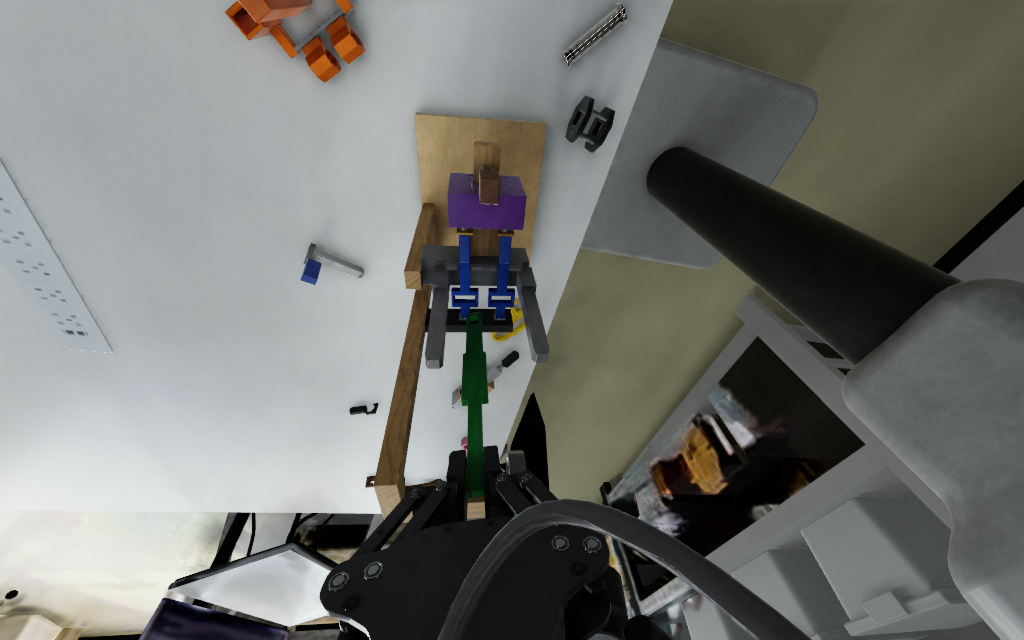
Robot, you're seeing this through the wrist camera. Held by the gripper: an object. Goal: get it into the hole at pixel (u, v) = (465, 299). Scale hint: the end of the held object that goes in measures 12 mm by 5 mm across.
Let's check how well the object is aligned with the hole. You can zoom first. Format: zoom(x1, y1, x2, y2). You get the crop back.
zoom(430, 270, 530, 370)
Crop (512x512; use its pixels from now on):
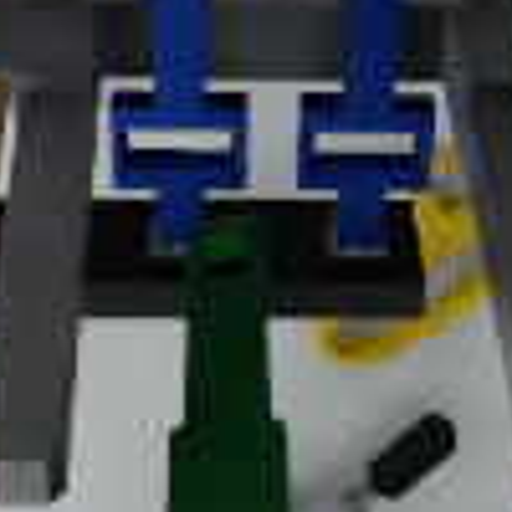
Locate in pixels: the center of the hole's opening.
(179, 150)
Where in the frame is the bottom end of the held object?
(226, 223)
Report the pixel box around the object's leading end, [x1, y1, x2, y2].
[194, 213, 258, 234]
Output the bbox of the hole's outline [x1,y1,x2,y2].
[123, 132, 235, 169]
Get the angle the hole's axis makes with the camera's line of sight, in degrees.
34.6 degrees
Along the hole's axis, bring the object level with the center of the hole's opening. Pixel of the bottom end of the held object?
(226, 209)
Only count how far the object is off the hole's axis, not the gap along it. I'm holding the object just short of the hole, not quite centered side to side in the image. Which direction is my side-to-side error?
Rightward.
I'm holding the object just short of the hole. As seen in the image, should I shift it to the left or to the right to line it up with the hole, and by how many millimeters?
To the left, 8 mm
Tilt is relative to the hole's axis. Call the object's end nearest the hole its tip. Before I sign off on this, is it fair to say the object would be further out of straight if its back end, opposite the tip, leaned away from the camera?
No
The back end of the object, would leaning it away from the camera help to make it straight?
Yes
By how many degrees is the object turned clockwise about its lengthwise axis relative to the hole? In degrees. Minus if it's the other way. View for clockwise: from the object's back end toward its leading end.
-5.8
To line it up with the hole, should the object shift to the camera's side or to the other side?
the camera's side
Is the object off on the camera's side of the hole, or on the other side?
the other side
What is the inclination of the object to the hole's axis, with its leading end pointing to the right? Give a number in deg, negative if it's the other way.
+0.4
